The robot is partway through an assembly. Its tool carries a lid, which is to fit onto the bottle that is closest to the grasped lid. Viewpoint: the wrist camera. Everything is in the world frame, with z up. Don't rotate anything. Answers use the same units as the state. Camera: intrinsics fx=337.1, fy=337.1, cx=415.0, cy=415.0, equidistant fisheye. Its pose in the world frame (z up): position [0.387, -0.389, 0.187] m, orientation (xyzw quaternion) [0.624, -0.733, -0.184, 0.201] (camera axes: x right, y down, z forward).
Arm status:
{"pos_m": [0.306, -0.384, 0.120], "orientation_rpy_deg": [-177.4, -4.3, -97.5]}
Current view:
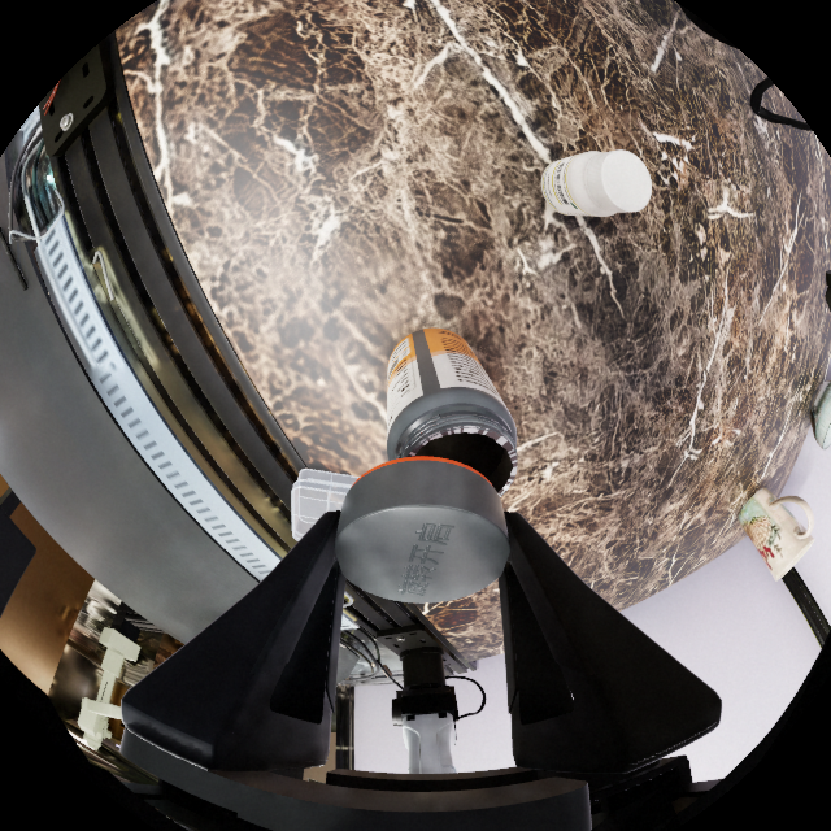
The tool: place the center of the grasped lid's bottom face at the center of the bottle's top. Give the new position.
[0.305, -0.399, 0.103]
